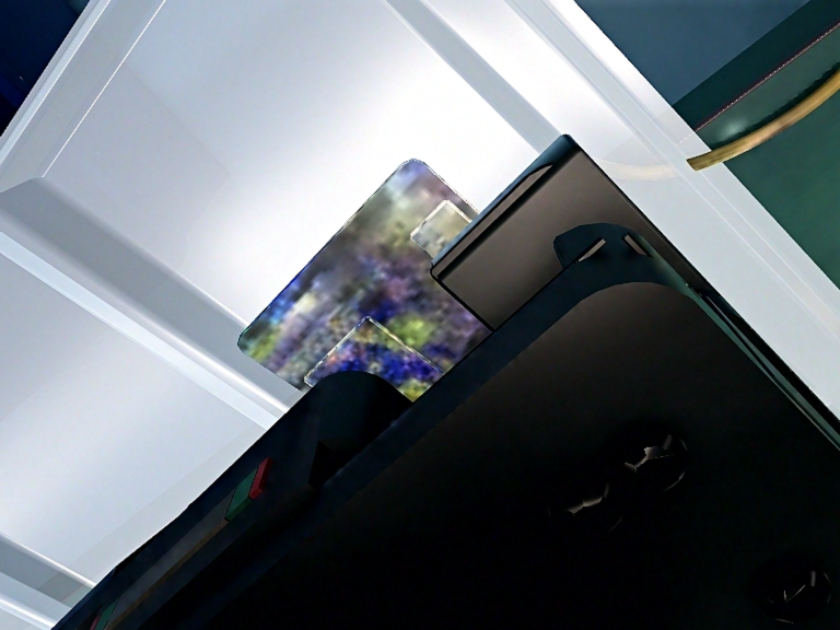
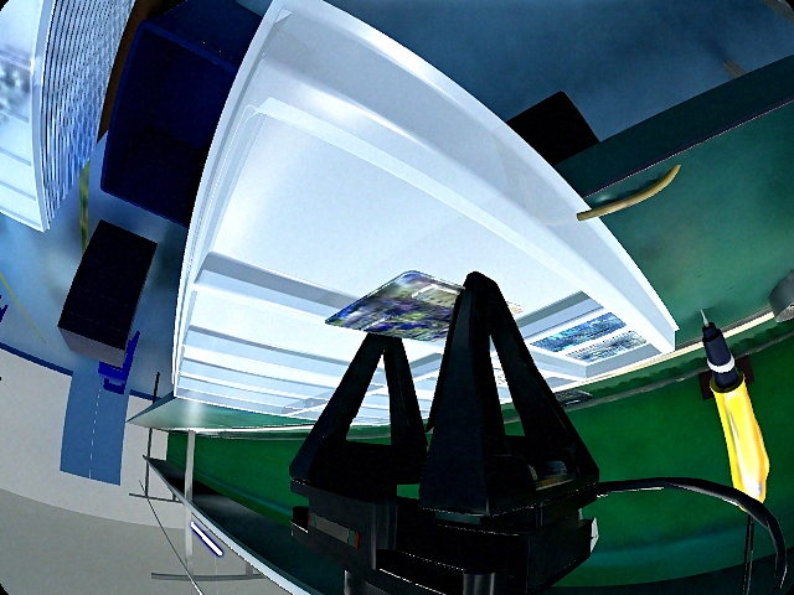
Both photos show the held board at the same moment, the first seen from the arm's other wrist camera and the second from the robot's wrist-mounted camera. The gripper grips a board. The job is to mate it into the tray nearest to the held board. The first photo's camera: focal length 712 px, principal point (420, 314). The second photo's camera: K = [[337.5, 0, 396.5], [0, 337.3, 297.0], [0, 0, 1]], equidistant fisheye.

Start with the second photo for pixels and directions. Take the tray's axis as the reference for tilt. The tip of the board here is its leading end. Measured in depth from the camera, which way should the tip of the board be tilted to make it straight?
Away from the camera
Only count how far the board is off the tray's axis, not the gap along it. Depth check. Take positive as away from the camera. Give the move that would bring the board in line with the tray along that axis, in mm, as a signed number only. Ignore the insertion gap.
-7.8
